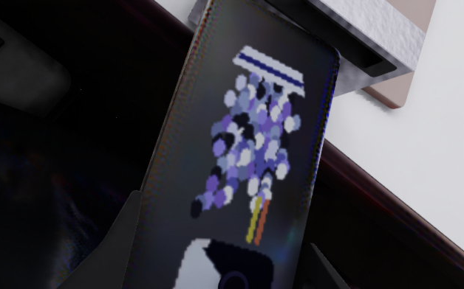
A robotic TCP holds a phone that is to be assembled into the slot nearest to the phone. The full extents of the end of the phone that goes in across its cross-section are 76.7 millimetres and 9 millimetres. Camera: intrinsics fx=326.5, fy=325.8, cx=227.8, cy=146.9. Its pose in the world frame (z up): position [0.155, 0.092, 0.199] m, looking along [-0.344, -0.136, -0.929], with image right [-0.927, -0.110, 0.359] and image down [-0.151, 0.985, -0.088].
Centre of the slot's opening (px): (316, 23)
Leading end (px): (280, 21)
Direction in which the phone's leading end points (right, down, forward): [0.27, -0.93, 0.25]
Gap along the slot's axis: 6.3 mm
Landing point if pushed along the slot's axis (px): (284, 12)
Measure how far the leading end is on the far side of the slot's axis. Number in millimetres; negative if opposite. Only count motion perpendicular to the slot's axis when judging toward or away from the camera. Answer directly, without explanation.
+0.9
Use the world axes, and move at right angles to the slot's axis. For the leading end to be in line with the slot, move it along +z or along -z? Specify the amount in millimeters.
+z, 6.8 mm
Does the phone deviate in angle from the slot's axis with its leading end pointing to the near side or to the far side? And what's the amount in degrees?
Far side, 1°
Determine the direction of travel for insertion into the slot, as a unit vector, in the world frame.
[-0.30, -0.95, 0.00]
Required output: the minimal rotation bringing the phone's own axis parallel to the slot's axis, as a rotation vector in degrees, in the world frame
[-3, 1, -6]
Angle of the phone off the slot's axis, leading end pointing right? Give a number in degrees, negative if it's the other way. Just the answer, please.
-7
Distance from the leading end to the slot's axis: 17.3 mm
